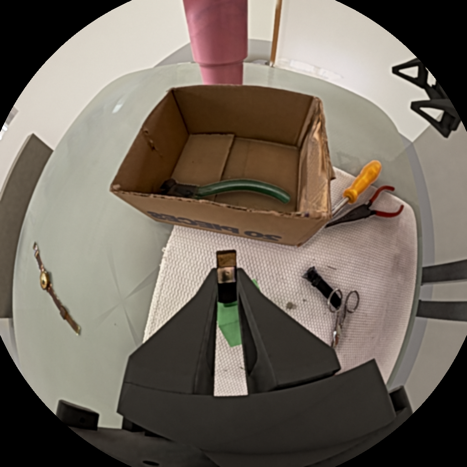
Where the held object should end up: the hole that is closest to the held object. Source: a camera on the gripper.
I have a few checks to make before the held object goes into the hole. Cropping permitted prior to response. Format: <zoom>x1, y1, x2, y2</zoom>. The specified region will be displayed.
<zoom>180, 240, 300, 360</zoom>
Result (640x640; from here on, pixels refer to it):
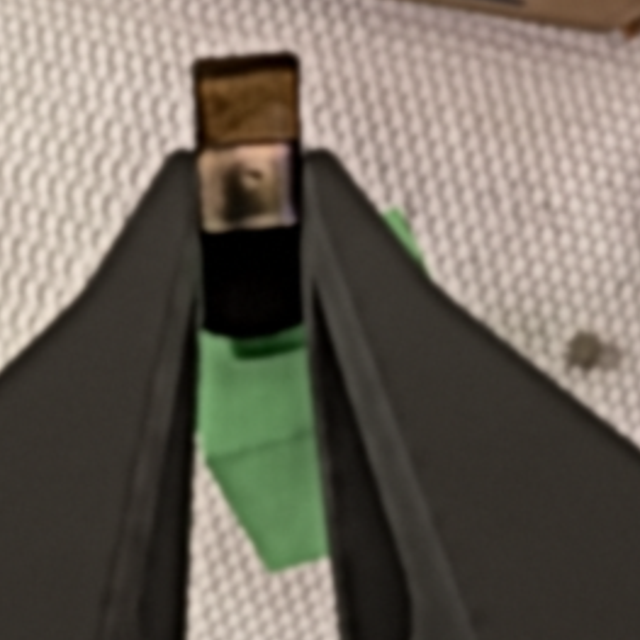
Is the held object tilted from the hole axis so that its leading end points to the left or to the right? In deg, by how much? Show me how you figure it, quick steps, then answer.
Leading end at [256, 331]
30 mm back along its center line: [248, 142]
If it were straight, that would be at [180, 148]
The difference has a component of 65.2 px to the right
At about 8.84 px/mm, that's 65.2 / 8.84 = 7.4 mm
Its back end leans asin(7.4 / 30) = 14° that way, so its leading end points to the left
Answer: 14° left
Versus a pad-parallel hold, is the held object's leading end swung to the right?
Yes
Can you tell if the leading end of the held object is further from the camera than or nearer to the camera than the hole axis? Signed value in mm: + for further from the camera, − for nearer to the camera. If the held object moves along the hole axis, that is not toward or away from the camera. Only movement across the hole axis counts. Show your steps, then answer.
Leading end at [256, 331], hole at [307, 326]
Gap along the axis ≈ 5.9 mm
Pushed straight in, it lands at [268, 361]
Its miss has a component of 18.4 px nearer to the camera
Scale that way ≈ 4.94 px/mm
Offset = 18.4 / 4.94 = 3.7 mm
Answer: -3.7
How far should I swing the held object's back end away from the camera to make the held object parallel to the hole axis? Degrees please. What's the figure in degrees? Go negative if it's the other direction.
5
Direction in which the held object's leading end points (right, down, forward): [0.01, 0.92, 0.39]
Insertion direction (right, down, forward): [0.27, 0.89, 0.36]
